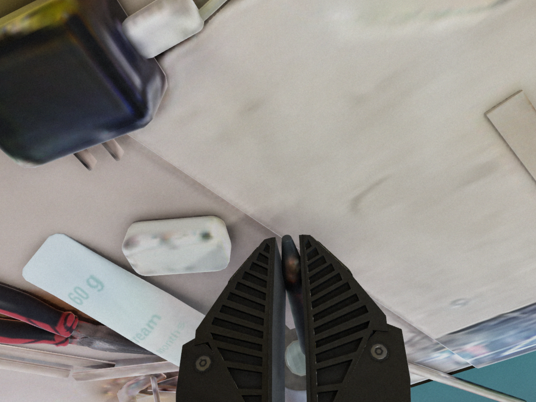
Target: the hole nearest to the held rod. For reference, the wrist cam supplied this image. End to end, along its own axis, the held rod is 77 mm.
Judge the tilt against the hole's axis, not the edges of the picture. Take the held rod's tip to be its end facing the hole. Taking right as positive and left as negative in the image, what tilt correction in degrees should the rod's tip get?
2°
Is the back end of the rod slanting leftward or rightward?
It slants rightward.
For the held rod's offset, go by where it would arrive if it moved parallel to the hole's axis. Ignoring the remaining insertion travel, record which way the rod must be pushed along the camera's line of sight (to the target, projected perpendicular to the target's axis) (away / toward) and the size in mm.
Toward, 1.5 mm
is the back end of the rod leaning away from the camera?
yes
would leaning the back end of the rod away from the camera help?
no
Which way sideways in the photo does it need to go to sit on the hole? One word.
left
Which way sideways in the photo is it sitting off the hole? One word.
right
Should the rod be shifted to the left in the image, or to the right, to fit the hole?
It should be shifted to the left.
